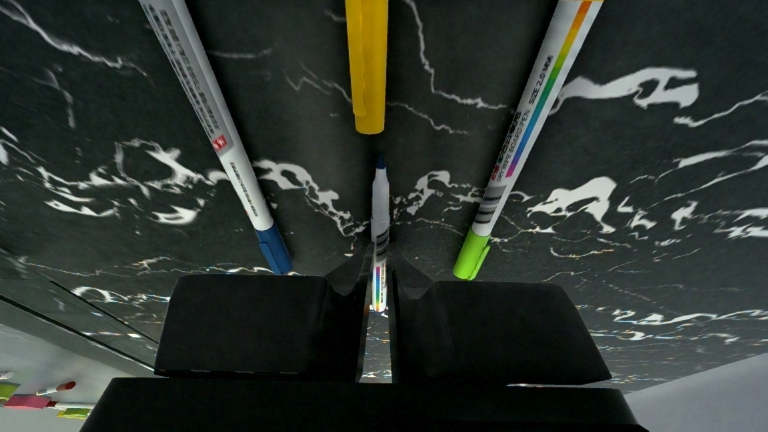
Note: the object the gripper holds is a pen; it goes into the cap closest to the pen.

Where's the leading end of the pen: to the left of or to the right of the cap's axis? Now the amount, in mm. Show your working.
Leading end at [381, 152], cap at [369, 128]
Gap along the axis ≈ 12.3 mm
Pushed straight in, it lands at [381, 124]
Its miss has a component of 11.7 px right
Scale that way ≈ 2.54 px/mm
Offset = 11.7 / 2.54 = 4.6 mm
Answer: right, 4.6 mm
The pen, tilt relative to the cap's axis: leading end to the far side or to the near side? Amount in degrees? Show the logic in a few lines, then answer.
Leading end at [381, 152]
50 mm back along its center line: [380, 233]
If it were straight, that would be at [380, 230]
The difference has a component of 3.5 px to the near side
At about 1.27 px/mm, that's 3.5 / 1.27 = 2.8 mm
Its back end leans asin(2.8 / 50) = 3° that way, so its leading end points to the far side
Answer: far side, 3 degrees
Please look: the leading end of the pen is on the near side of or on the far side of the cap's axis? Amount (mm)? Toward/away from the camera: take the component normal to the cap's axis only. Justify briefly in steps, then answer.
Leading end at [381, 152], cap at [369, 128]
Gap along the axis ≈ 12.3 mm
Pushed straight in, it lands at [381, 124]
Its miss has a component of 4.4 px to the far side
Scale that way ≈ 1.03 px/mm
Offset = 4.4 / 1.03 = 4.3 mm
Answer: far side, 4.3 mm
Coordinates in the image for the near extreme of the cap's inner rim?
[369, 133]
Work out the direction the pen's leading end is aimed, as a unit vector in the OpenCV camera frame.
[0.02, -0.76, -0.64]
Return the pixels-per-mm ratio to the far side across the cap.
1.1
